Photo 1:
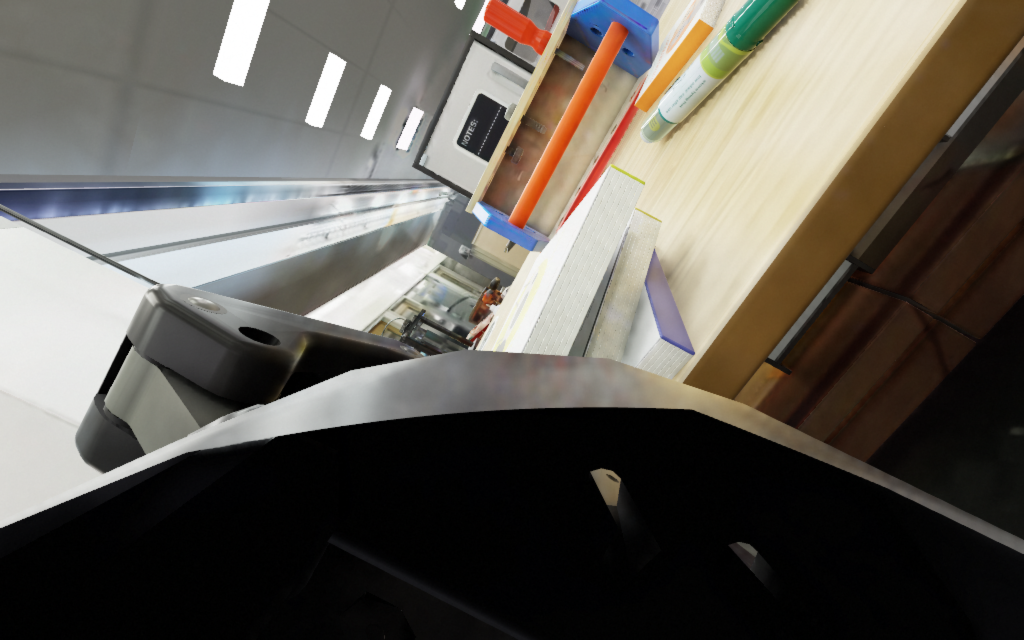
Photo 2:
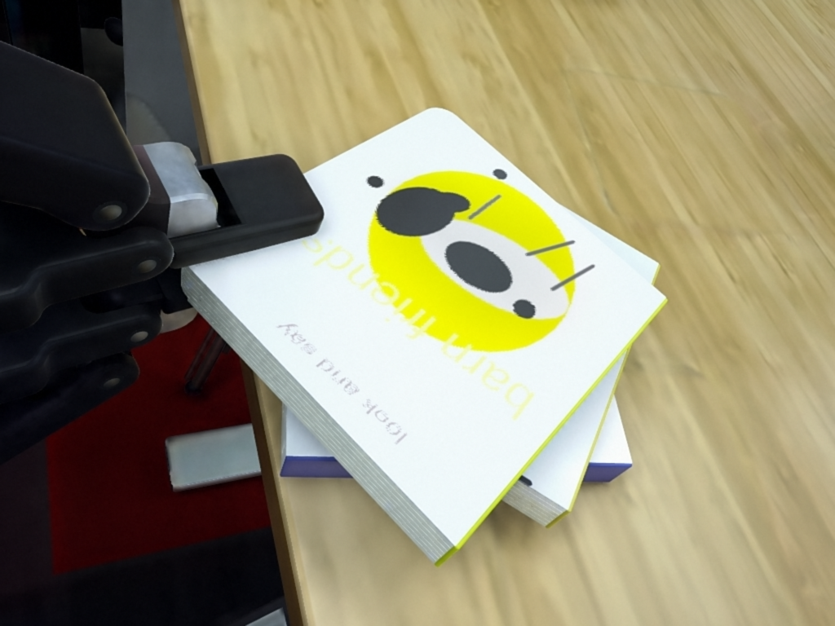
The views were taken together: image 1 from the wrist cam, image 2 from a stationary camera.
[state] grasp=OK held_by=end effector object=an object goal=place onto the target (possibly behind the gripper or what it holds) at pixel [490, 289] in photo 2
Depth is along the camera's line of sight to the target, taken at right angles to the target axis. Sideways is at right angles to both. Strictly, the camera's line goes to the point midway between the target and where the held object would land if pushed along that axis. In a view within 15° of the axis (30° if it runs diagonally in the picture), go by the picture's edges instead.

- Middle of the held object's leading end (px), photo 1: (551, 328)
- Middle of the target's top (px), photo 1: (554, 334)
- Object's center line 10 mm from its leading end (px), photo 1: (529, 316)
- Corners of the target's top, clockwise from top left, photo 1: (636, 204), (570, 397), (488, 439), (546, 301)
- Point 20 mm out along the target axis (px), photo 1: (517, 314)
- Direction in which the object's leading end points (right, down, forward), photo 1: [0.89, 0.46, 0.09]
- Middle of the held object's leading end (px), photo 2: (429, 308)
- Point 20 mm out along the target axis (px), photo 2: (518, 247)
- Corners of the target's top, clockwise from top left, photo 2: (431, 125), (663, 264), (572, 515), (262, 322)
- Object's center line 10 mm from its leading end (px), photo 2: (442, 286)
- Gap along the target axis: 8 mm
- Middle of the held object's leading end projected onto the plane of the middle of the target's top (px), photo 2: (420, 324)
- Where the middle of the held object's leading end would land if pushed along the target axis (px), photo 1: (569, 337)
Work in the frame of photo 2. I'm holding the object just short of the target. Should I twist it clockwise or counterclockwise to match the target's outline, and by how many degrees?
Counterclockwise, 14 degrees.
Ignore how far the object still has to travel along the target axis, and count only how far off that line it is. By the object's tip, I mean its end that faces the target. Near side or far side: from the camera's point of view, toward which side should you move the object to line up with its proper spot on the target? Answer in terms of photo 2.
Far side
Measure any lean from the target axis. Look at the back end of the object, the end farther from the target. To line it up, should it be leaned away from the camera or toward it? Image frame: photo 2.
Toward it
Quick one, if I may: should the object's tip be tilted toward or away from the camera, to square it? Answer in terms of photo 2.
Away
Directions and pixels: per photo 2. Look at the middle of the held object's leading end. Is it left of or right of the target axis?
Left
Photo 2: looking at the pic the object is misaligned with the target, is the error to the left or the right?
to the left
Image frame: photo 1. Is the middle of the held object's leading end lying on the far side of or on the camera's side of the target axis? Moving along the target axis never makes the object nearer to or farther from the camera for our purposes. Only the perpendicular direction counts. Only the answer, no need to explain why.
Camera's side
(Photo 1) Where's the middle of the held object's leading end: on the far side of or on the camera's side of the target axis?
Camera's side
